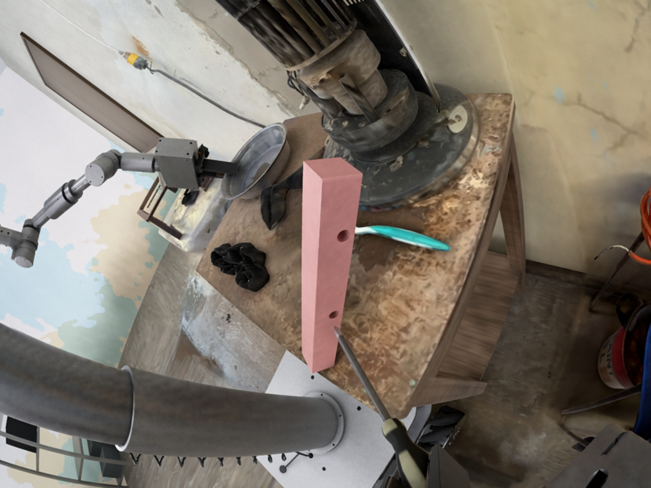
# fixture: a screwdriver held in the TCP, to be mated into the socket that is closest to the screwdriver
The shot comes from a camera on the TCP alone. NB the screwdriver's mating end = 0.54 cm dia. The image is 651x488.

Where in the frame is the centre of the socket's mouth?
(334, 314)

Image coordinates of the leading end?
(334, 326)

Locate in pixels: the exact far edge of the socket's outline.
(335, 317)

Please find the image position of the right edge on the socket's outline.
(339, 311)

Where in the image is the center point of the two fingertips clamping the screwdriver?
(425, 478)

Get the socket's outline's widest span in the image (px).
11 px

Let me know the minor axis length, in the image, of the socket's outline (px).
6 px

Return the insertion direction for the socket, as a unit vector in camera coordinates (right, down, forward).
[-0.41, -0.57, 0.71]

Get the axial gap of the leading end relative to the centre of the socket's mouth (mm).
6.2 mm

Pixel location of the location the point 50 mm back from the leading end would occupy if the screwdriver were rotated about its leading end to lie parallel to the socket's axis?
(365, 377)

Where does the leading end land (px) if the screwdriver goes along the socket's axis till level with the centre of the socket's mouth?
(331, 320)

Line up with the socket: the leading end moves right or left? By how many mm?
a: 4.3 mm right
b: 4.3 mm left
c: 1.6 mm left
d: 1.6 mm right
a

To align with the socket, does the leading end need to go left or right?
right

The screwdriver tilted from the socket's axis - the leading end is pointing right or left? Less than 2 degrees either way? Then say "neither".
neither

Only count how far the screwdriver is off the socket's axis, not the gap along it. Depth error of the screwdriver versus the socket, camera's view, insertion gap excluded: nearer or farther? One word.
farther

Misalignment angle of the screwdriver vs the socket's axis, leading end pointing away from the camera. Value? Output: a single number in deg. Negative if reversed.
13

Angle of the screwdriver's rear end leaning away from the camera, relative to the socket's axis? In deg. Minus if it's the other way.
-13

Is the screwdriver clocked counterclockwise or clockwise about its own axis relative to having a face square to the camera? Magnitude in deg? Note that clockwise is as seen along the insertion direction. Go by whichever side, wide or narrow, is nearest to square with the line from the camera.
Unclear from this view: somewhere between 59 degrees clockwise and 4 degrees counterclockwise. I'd look again from closer, or from another side.

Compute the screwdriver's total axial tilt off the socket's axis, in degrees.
13 degrees
